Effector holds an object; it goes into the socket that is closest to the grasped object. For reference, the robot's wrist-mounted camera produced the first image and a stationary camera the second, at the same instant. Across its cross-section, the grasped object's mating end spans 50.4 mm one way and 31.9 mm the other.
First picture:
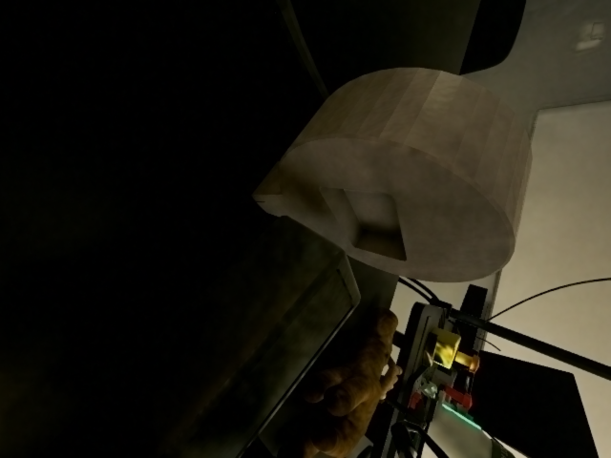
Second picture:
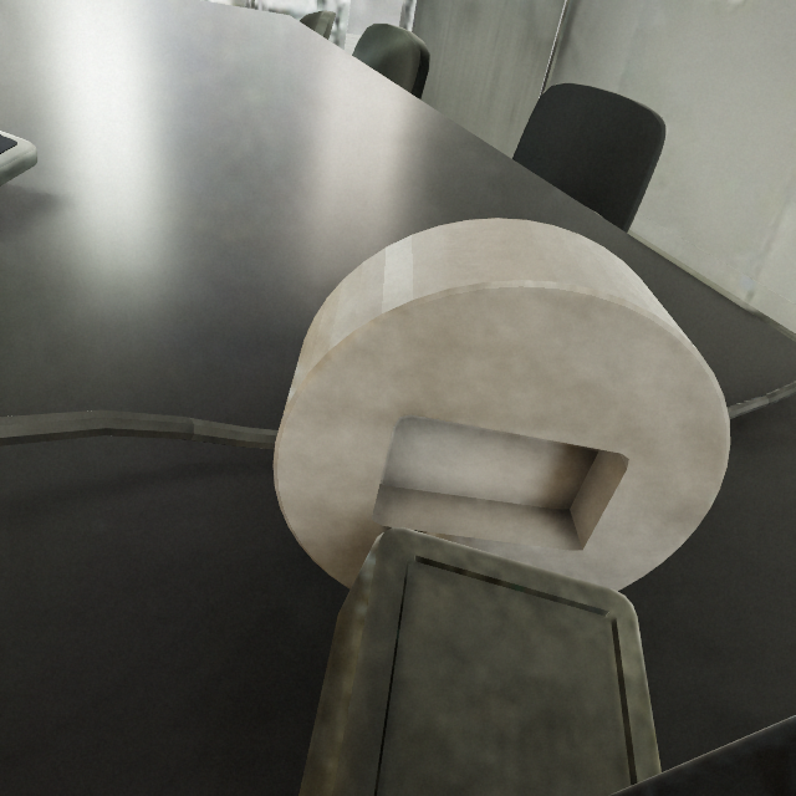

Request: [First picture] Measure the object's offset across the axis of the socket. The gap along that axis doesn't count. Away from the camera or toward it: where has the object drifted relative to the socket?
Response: Away from it

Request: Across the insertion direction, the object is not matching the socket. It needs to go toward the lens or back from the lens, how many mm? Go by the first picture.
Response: Toward the lens, 1 mm.

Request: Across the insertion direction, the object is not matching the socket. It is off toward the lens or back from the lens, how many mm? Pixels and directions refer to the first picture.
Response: Back from the lens, 1 mm.

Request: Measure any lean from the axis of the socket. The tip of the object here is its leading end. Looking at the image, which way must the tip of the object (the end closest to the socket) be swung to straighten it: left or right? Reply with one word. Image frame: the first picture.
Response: left

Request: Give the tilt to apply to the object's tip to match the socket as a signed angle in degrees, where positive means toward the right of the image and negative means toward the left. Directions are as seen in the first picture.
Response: -11°

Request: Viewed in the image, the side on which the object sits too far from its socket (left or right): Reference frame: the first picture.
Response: Left

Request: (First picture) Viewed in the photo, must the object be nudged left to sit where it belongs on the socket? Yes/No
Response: No
